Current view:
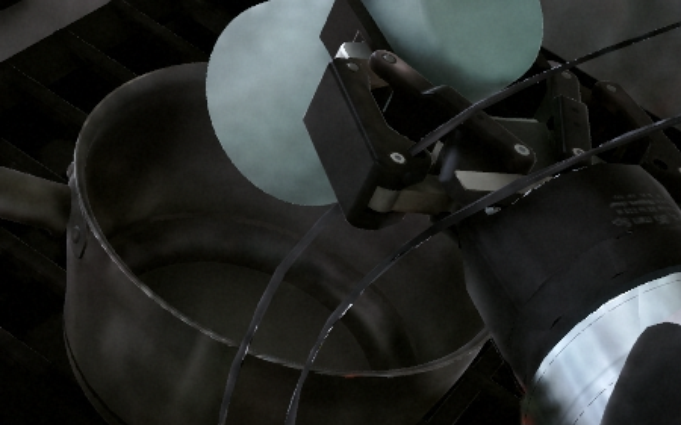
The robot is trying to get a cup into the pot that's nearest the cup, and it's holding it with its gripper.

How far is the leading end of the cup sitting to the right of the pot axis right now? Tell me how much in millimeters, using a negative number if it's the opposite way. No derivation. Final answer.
-17
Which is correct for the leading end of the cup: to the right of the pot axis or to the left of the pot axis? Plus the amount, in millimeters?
left, 17 mm
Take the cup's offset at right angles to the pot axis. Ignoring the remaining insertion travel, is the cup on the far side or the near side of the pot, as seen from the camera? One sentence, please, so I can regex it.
It is on the far side.
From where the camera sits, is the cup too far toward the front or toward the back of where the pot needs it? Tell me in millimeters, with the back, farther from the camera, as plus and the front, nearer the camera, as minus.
+27 mm
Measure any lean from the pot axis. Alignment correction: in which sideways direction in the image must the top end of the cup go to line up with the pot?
Left
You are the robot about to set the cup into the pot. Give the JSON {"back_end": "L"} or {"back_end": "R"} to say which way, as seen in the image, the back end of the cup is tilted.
{"back_end": "R"}
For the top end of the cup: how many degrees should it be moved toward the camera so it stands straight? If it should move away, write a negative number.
-28°
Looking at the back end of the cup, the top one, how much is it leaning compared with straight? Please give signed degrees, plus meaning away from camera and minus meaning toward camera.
-28°
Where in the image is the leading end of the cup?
[300, 103]
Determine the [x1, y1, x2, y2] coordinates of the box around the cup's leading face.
[205, 1, 387, 206]
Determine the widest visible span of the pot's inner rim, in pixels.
447 px
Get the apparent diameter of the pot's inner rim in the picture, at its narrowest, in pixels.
273 px
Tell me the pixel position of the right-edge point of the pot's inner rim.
[508, 286]
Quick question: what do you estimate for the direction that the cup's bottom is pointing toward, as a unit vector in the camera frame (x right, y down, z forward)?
[-0.55, 0.19, 0.81]
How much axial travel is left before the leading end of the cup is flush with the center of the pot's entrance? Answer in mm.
29 mm
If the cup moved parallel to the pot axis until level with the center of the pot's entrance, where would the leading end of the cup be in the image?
[280, 154]
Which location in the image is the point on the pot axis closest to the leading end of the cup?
[323, 153]
